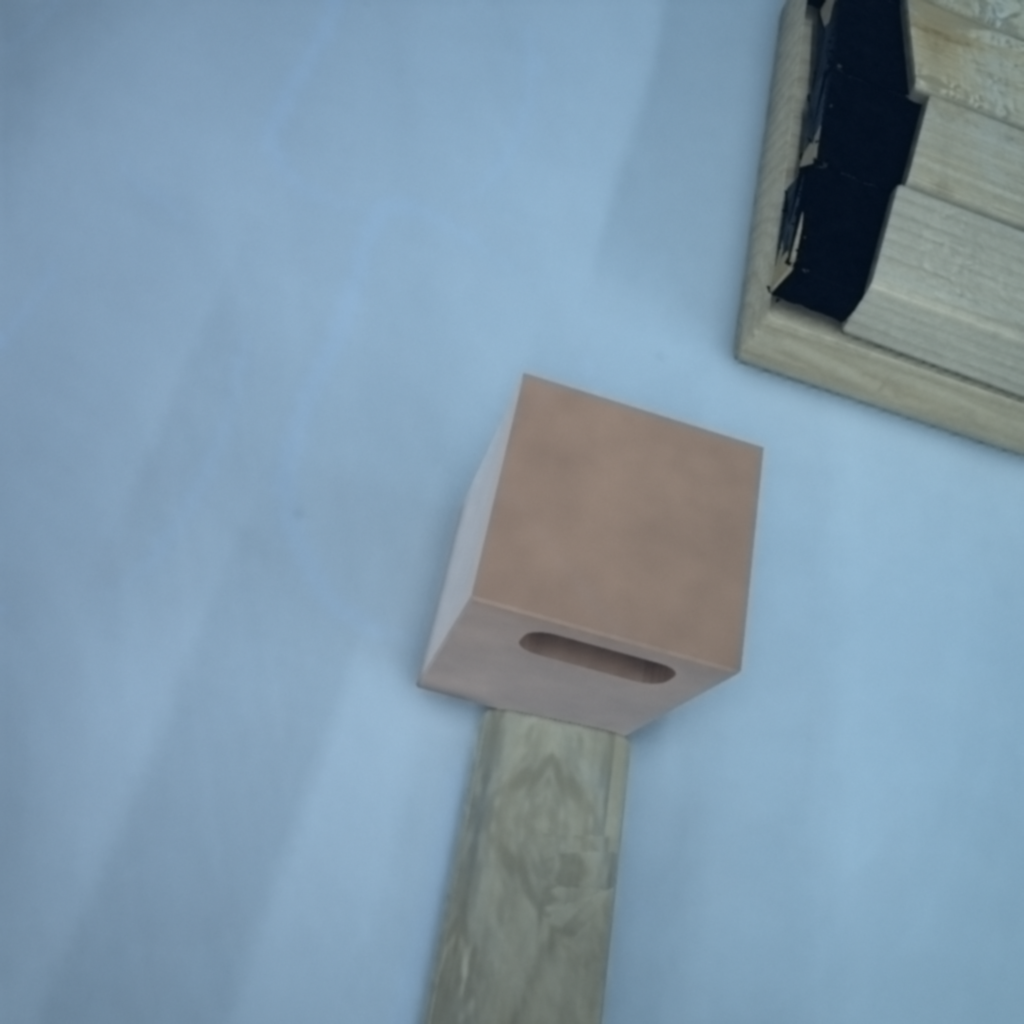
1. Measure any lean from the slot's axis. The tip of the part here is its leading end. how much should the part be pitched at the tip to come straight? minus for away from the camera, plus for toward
+4°
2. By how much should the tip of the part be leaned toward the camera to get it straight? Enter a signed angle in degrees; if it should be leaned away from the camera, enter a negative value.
4°
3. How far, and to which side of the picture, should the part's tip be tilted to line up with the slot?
2° to the right
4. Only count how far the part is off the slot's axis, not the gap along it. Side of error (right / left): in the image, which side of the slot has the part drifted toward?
Left
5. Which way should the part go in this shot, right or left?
It should go right.
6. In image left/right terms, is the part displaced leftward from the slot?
Yes
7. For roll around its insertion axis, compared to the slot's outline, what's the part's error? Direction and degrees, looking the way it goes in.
Counterclockwise 6°
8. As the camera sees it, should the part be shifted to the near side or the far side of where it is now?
the near side
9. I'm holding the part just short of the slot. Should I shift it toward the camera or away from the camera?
I should shift it toward the camera.
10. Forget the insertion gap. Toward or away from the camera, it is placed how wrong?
Too far away from the camera
